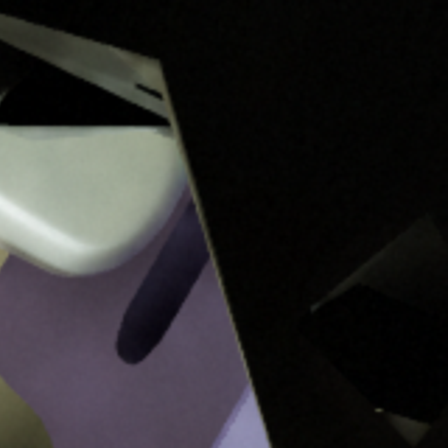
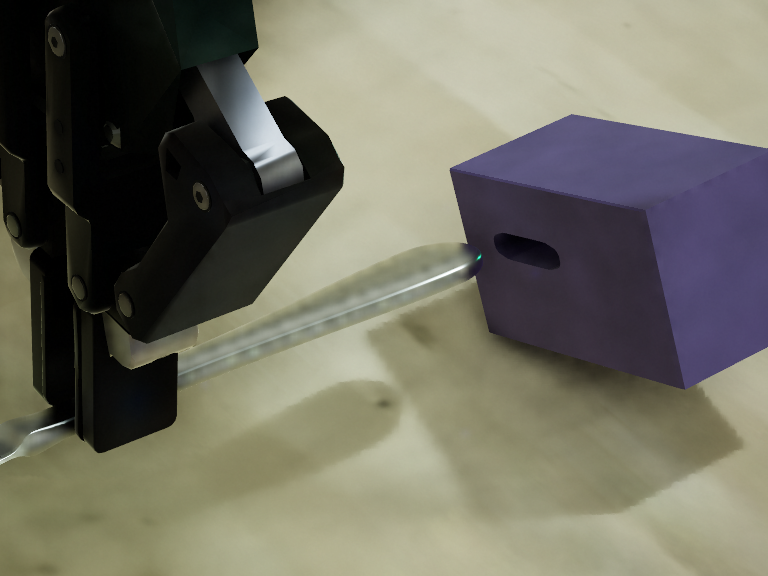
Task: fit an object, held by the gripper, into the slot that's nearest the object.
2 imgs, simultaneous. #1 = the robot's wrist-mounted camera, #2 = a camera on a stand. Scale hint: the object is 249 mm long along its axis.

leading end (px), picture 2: (471, 250)
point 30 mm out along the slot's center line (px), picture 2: (422, 299)
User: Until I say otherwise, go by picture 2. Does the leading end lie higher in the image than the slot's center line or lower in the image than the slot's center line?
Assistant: higher
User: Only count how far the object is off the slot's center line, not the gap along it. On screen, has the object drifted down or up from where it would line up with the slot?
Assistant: Up
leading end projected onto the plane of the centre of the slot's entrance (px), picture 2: (507, 233)
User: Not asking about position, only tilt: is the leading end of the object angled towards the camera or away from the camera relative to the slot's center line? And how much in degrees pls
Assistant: 1.2° away
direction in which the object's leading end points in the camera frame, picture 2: [0.81, -0.34, 0.48]
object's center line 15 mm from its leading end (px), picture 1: (84, 159)
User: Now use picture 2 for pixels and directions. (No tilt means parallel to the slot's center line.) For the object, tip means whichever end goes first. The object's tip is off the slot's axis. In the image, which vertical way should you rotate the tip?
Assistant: Up
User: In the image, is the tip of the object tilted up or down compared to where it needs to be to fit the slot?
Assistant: down
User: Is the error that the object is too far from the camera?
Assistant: Yes
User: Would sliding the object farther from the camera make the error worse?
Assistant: Yes
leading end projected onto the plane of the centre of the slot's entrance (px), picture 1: (224, 230)
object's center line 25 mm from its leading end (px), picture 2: (384, 287)
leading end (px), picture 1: (168, 201)
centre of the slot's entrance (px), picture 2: (526, 251)
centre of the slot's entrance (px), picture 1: (178, 265)
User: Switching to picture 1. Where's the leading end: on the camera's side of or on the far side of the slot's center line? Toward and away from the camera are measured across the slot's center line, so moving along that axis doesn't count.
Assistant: camera's side
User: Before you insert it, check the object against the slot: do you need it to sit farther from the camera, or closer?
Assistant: Farther
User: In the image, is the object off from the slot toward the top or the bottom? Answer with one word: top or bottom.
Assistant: top
